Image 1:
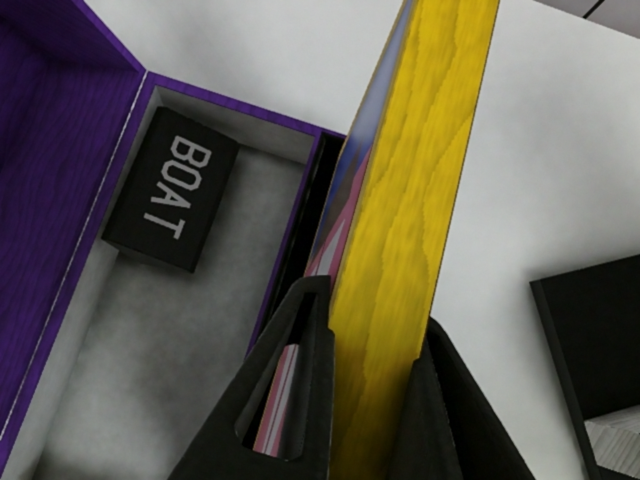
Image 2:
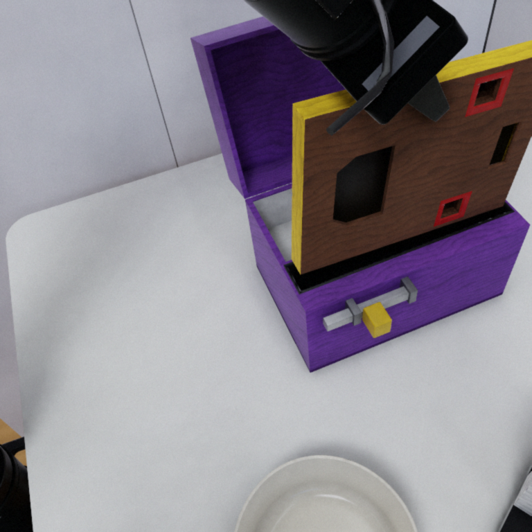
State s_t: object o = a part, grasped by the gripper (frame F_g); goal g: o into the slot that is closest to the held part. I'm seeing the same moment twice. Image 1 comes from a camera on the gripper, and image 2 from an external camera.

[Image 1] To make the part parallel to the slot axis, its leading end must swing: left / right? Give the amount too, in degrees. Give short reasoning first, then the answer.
Leading end at [302, 355]
50 mm back along its center line: [319, 345]
If it were straight, that would be at [315, 356]
The difference has a component of 3.7 px right
At about 3.35 px/mm, that's 3.7 / 3.35 = 1.1 mm
Its rear end leans asin(1.1 / 50) = 1° that way, so its leading end points left
Final answer: 1 degree right
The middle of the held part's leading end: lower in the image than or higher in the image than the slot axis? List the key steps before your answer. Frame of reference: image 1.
Leading end at [302, 355], slot at [292, 344]
Gap along the axis ≈ 12.5 mm
Pushed straight in, it lands at [299, 355]
Its miss has a component of 10.9 px down in the image
Scale that way ≈ 2.53 px/mm
Offset = 10.9 / 2.53 = 4.3 mm
Final answer: lower
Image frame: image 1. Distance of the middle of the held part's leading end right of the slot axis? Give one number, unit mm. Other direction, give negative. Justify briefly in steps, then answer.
Leading end at [302, 355], slot at [292, 344]
Gap along the axis ≈ 12.5 mm
Pushed straight in, it lands at [299, 355]
Its miss has a component of 7.9 px right
Scale that way ≈ 2.48 px/mm
Offset = 7.9 / 2.48 = 3.2 mm
Final answer: 3.2
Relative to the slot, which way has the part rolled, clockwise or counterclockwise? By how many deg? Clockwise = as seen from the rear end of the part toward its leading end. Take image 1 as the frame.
1 degree counterclockwise
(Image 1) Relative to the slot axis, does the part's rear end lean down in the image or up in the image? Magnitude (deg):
4 degrees up
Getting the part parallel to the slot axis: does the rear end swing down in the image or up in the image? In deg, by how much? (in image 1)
4 degrees down
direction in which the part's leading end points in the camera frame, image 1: [-0.13, 0.25, 0.96]
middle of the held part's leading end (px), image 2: [400, 232]
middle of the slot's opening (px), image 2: [400, 237]
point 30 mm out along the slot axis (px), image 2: [403, 210]
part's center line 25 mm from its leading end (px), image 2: [406, 207]
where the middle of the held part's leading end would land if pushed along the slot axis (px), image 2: [399, 242]
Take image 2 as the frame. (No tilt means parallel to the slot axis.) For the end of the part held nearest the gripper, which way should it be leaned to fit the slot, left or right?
left
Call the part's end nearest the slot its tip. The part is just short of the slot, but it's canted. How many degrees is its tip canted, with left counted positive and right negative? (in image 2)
+3°
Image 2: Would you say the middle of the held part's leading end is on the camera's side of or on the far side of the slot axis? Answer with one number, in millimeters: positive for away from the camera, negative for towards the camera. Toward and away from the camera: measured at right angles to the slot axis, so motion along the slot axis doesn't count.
-5.4
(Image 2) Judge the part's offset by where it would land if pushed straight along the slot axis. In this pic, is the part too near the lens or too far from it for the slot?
Too near
